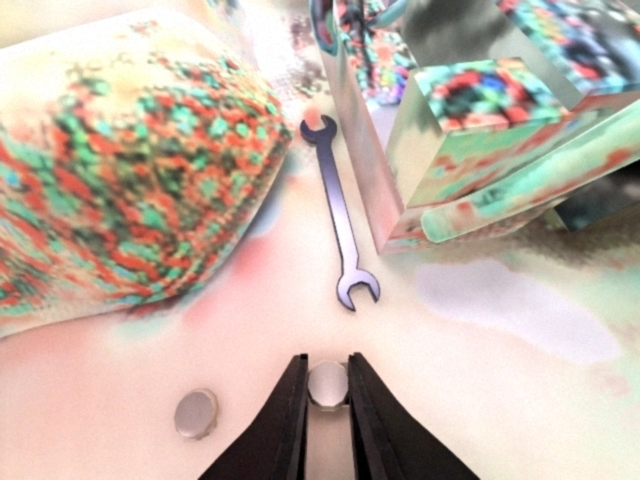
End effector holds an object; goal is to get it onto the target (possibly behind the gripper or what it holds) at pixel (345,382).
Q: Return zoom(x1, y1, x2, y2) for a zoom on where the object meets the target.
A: zoom(270, 310, 390, 430)
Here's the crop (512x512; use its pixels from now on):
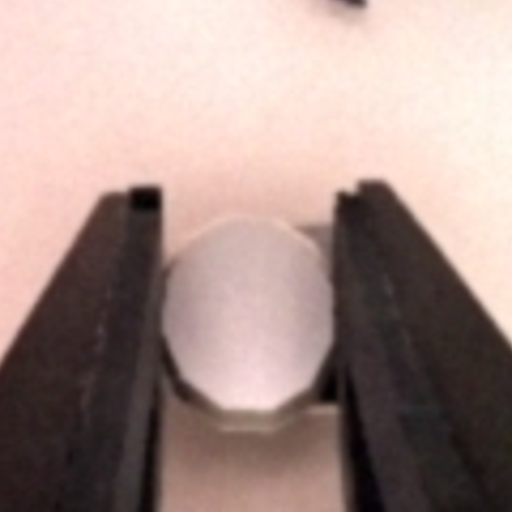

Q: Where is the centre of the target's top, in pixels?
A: [321, 311]

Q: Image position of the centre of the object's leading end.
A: [247, 326]

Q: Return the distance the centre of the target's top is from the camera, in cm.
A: 11.0 cm

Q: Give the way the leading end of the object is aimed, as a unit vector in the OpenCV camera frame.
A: [0.01, 0.73, 0.68]

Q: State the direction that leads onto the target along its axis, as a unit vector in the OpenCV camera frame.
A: [0.01, 0.42, 0.91]

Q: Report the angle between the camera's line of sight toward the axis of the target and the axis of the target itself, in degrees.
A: 7.7

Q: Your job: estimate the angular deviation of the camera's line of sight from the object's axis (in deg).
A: 15.8

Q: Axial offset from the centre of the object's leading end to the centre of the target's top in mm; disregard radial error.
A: Hard to tell when looking along the axis: probably 2 to 14 mm. A look from the side would help.

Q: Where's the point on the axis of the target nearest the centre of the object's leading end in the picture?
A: [326, 317]

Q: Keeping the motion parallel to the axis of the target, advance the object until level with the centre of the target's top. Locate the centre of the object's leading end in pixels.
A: [246, 318]

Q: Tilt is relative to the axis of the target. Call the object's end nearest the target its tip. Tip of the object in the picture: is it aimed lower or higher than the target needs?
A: lower

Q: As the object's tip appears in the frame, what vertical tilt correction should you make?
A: Tip tilted up

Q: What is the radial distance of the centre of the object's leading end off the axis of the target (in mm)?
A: 7.0
